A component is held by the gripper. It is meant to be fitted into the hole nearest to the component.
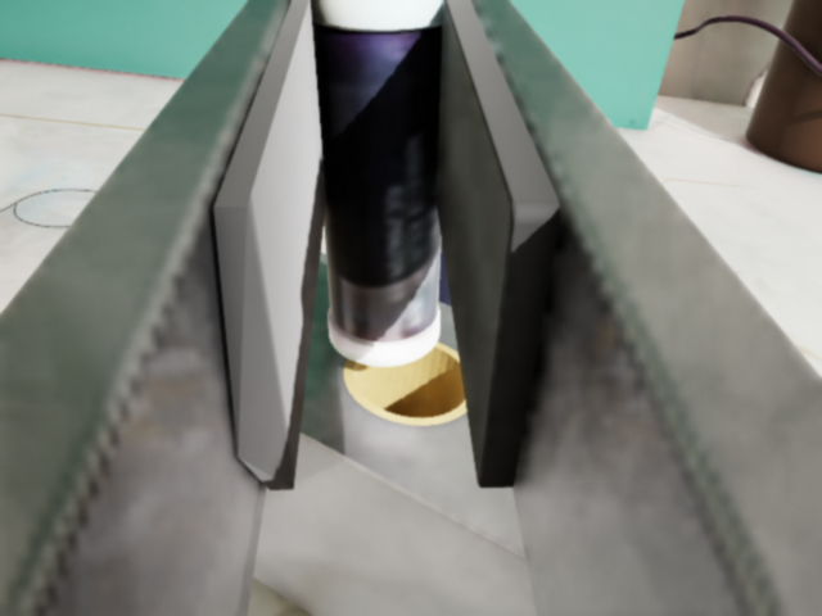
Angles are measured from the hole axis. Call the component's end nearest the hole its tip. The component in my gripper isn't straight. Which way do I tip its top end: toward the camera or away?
Away from the camera.
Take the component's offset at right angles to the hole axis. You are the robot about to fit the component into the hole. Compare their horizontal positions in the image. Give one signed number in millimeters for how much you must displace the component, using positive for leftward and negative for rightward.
-5.9 mm
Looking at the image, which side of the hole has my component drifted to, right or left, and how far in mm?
Left, 5.9 mm
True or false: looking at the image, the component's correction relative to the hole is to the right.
True
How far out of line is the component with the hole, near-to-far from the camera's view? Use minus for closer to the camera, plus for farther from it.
+5.6 mm
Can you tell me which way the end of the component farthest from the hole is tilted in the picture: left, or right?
Left
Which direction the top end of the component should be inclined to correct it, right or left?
It should be inclined to the right.
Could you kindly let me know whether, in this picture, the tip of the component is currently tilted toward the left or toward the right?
The tip is tilted toward the right.
